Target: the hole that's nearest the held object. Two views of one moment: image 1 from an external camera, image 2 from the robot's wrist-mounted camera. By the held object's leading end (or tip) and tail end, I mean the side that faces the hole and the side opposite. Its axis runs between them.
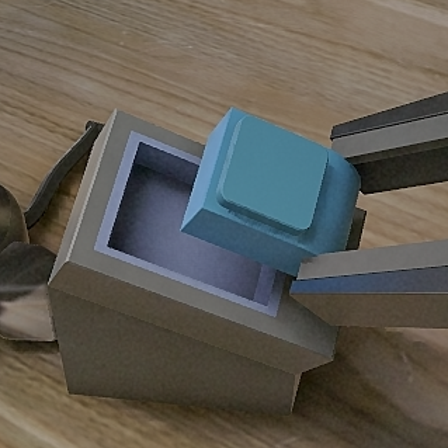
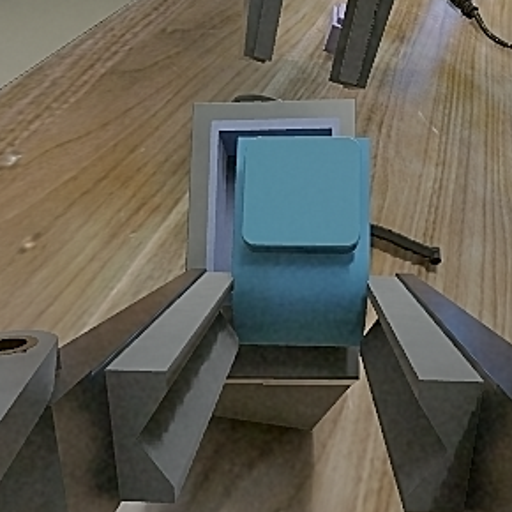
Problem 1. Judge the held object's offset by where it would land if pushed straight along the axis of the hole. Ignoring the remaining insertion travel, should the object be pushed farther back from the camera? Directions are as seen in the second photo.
Yes.
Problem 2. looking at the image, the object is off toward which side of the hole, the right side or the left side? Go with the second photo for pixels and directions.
the right side
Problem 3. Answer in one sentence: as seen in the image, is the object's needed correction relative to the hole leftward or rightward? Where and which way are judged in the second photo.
Its needed correction is leftward.
